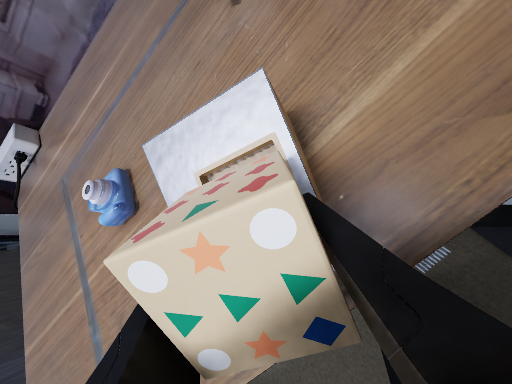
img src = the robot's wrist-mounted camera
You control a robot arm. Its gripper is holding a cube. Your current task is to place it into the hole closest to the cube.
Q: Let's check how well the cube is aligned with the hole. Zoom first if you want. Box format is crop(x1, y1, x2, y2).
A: crop(110, 60, 370, 320)
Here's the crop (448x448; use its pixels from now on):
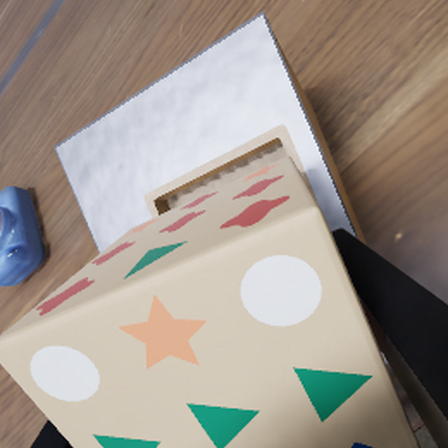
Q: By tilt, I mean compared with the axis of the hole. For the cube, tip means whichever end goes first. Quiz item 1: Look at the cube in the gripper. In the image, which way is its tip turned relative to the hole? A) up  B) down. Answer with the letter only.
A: A
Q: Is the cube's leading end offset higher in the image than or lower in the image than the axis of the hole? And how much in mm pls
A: Lower, 6.6 mm
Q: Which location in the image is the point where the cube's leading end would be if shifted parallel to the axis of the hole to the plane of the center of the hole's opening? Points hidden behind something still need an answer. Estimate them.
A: (258, 257)
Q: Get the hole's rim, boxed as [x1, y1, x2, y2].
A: [152, 136, 342, 328]
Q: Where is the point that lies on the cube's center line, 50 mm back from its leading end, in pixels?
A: (226, 390)
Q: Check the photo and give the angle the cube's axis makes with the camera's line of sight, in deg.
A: 27°
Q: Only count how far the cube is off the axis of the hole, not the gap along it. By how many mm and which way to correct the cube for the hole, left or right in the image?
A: 7.2 mm left
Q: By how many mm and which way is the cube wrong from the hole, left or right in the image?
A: 7.2 mm right
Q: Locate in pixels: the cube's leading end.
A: (244, 268)
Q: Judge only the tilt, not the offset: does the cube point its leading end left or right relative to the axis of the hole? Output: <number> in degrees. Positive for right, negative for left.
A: -13
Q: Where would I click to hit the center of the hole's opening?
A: (240, 239)
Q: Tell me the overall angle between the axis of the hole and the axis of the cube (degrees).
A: 18°
